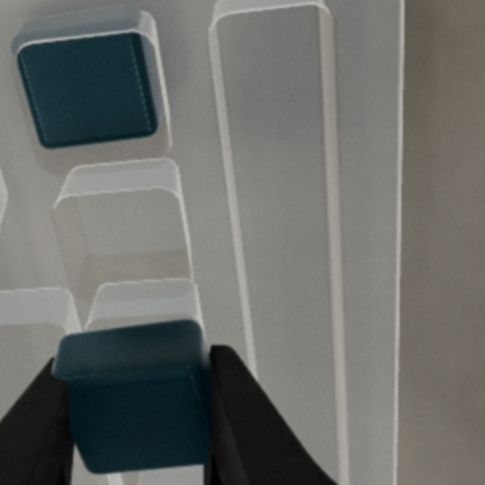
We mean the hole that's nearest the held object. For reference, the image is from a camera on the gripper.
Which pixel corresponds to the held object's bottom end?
(143, 372)

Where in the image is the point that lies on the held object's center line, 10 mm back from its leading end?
(139, 427)

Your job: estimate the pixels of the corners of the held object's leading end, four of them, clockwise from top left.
(57, 329), (199, 310), (225, 412), (94, 426)

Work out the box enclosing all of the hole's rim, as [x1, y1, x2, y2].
[47, 187, 195, 303]

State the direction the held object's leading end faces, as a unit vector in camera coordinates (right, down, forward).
[0.06, -0.54, 0.84]

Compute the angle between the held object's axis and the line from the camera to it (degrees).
46°

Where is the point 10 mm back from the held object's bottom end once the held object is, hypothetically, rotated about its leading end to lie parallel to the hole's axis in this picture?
(137, 427)

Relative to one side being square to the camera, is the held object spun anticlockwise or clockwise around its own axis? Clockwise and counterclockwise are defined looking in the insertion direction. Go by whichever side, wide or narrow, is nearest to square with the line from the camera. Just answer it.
anticlockwise

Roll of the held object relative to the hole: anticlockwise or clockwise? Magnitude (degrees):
anticlockwise, 4°

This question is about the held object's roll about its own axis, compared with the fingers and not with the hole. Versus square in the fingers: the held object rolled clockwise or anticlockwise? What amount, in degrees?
anticlockwise, 15°

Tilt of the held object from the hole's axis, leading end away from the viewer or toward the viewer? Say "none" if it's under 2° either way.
none
